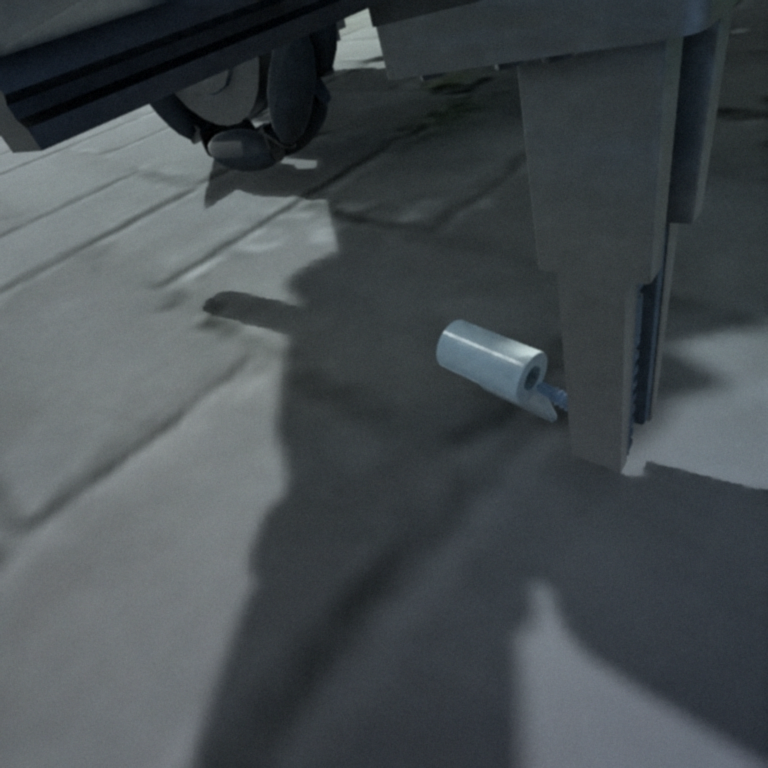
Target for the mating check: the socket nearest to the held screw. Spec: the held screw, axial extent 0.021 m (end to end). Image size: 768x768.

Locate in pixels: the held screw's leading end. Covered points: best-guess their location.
[535, 384]

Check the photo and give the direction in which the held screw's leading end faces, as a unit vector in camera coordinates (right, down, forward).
[-0.73, -0.48, 0.49]

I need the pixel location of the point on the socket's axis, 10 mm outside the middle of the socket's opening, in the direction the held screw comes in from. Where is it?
[565, 392]

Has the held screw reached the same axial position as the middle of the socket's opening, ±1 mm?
Yes

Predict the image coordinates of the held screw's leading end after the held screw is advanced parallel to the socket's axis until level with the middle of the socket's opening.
[535, 384]

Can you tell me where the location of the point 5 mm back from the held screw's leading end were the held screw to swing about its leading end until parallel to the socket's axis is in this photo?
[551, 391]

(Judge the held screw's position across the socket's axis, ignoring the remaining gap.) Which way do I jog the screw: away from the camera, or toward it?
toward

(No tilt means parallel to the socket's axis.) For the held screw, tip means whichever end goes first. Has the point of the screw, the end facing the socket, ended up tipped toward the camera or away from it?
Toward the camera

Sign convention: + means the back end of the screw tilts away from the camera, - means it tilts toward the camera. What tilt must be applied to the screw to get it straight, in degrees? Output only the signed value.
-7

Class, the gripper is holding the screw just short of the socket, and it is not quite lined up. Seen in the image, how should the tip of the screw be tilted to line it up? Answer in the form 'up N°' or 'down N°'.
down 5°

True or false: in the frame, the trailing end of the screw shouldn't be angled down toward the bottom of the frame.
True

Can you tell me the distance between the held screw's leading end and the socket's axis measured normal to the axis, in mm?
4.1
